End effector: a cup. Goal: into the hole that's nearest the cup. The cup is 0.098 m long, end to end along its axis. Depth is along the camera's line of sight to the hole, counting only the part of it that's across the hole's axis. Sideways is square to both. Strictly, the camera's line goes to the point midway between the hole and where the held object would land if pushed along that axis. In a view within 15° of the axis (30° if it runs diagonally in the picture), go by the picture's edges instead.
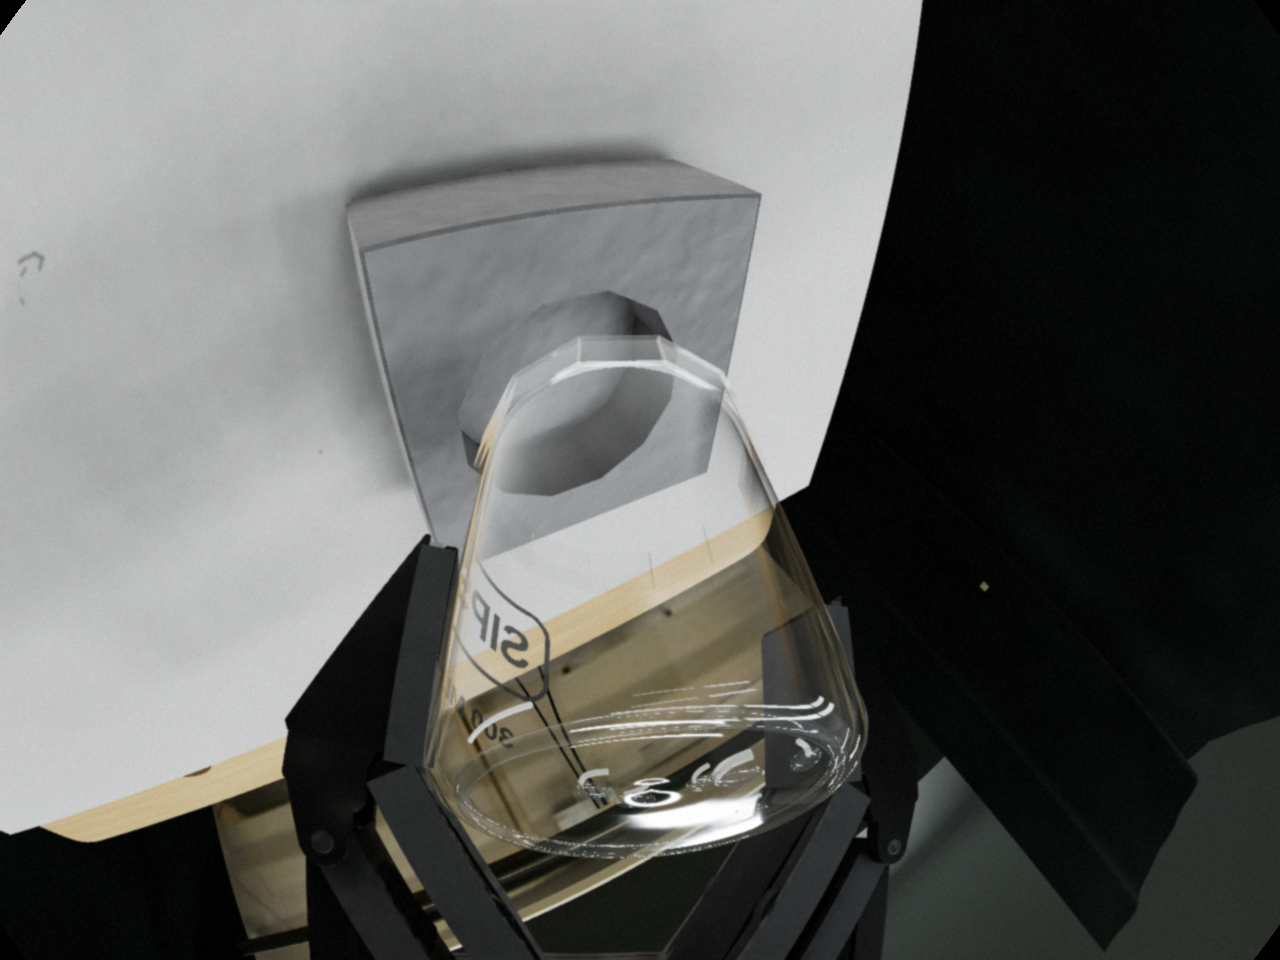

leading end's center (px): (618, 459)
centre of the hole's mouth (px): (576, 404)
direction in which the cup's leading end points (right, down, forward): [-0.08, -0.59, 0.81]
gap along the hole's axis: 28 mm
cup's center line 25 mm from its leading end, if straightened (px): (667, 519)
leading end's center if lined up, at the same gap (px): (620, 458)
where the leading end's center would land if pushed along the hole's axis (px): (574, 405)
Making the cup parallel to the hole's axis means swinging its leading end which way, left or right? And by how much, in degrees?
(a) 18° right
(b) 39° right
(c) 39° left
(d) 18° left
d
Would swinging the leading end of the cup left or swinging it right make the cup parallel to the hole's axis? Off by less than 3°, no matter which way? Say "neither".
left
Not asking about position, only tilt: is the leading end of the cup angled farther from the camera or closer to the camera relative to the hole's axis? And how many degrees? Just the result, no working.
22° farther
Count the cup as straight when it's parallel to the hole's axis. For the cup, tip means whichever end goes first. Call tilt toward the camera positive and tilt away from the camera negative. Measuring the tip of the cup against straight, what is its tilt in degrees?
-22°
